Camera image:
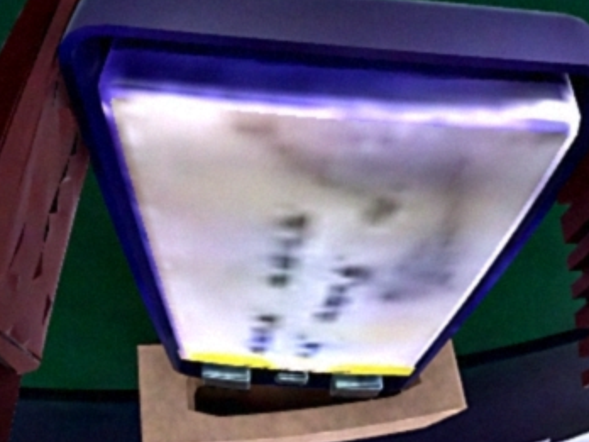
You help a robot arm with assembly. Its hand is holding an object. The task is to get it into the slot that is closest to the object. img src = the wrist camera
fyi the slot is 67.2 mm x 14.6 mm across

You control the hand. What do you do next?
Tilt the object's back end 4° down in the image, pivoting on its leading end. Twist it 11° counterclockwise, as seen from its back end. Shift the object 4.0 mm right and 2.5 mm down in the image. Then push it straight in.
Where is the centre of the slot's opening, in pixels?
[304, 384]
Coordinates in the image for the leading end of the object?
[290, 376]
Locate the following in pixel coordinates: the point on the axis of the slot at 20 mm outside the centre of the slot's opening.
[310, 372]
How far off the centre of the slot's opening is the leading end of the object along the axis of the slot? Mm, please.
Hard to tell from nearly end-on: about 0 to 9 mm. A side view would settle it.
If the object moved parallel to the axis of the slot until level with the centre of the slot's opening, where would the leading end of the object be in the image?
[290, 376]
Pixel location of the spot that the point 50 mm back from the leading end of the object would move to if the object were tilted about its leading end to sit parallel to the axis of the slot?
[303, 336]
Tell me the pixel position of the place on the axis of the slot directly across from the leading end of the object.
[304, 384]
